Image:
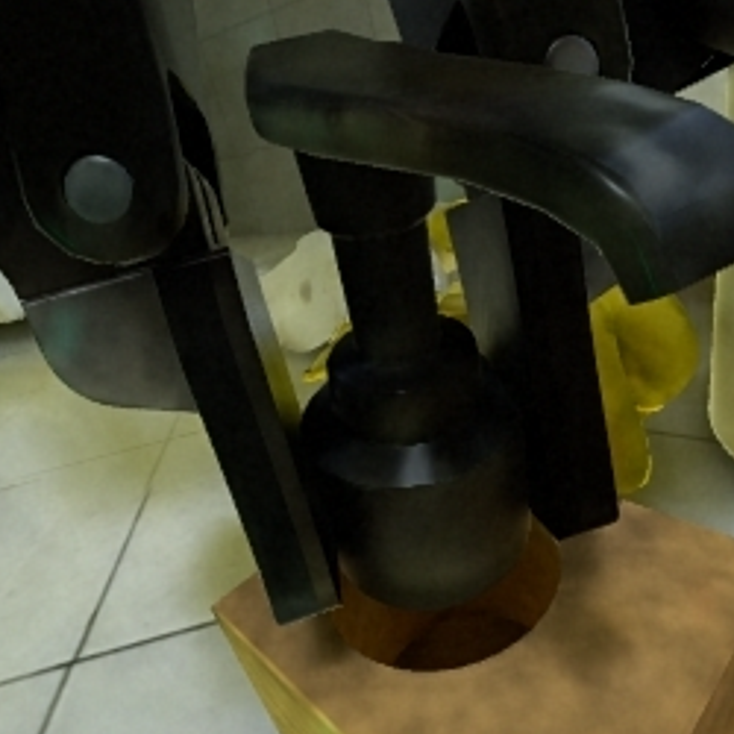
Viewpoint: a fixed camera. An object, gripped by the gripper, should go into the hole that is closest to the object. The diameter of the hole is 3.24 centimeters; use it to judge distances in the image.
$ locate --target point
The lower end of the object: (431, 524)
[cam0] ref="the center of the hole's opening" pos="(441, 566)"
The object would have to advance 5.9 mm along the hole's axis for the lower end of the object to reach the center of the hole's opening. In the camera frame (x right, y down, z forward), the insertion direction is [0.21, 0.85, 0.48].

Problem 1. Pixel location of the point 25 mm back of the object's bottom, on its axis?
(399, 376)
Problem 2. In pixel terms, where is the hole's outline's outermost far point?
(423, 496)
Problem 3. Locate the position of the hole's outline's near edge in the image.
(466, 667)
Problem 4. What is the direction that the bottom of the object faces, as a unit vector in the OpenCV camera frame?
[0.16, 0.77, 0.61]
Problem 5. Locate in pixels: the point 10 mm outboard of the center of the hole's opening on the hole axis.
(427, 510)
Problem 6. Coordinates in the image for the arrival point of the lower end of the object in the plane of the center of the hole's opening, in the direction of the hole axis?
(439, 555)
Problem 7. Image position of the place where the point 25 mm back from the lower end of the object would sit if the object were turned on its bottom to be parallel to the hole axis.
(390, 361)
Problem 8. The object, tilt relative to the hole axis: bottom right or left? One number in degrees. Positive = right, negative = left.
-1
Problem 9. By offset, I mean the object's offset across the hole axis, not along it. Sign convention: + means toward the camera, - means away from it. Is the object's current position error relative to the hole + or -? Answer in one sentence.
The error is -.
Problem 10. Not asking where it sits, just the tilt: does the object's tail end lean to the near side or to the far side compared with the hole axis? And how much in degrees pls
9 degrees to the near side
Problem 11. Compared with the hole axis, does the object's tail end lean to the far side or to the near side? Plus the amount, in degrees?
9 degrees to the near side
